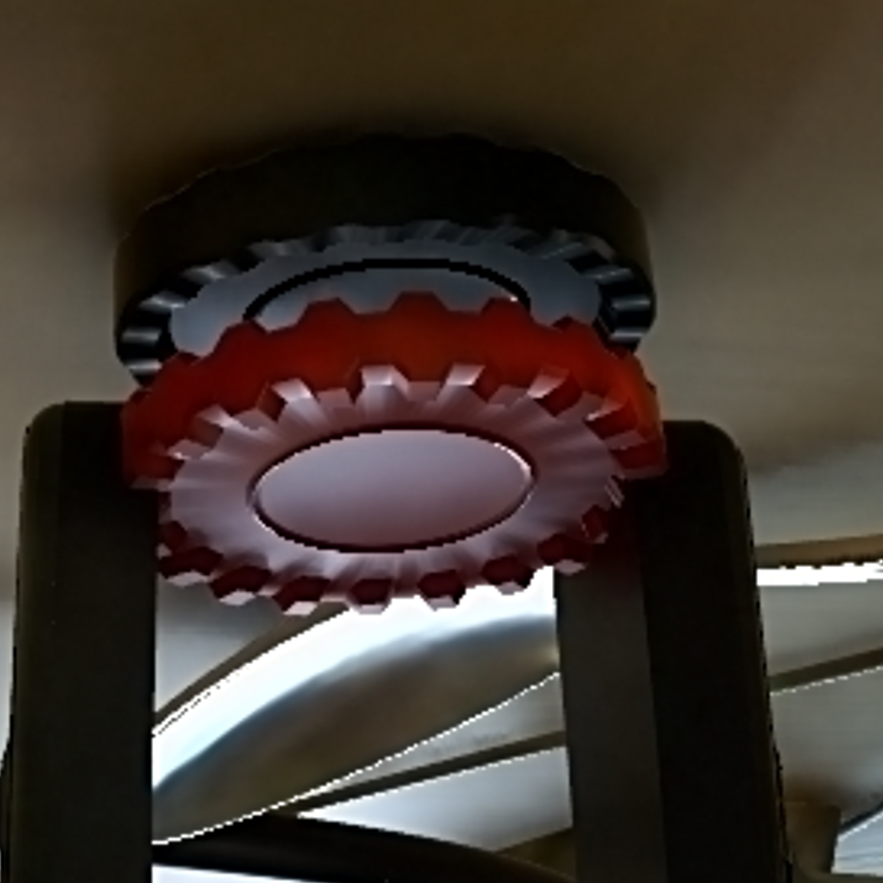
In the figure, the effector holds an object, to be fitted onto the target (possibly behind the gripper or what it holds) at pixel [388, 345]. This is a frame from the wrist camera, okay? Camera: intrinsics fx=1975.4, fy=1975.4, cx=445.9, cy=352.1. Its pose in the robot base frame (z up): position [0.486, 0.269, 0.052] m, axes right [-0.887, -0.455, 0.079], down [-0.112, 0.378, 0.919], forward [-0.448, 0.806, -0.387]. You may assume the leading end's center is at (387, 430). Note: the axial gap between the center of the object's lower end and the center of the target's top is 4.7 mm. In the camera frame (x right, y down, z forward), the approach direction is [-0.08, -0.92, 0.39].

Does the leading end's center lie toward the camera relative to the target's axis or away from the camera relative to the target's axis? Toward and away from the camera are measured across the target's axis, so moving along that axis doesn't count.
Away

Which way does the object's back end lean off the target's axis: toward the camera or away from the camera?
Toward

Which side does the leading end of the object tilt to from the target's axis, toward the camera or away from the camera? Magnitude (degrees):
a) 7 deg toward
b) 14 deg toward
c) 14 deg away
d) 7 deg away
d

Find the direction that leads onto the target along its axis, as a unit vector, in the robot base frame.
[0.00, 0.00, -1.00]

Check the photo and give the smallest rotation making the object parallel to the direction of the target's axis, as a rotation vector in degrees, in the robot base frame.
[-6, -3, 0]

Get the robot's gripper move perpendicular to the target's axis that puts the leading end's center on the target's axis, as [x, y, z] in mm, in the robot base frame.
[0.4, -1.7, 0.0]

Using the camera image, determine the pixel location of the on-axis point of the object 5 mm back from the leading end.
(393, 507)

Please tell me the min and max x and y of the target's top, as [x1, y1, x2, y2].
[115, 222, 657, 441]

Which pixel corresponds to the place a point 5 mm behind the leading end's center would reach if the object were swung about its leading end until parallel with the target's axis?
(393, 510)

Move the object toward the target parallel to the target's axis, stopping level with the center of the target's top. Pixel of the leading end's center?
(382, 357)
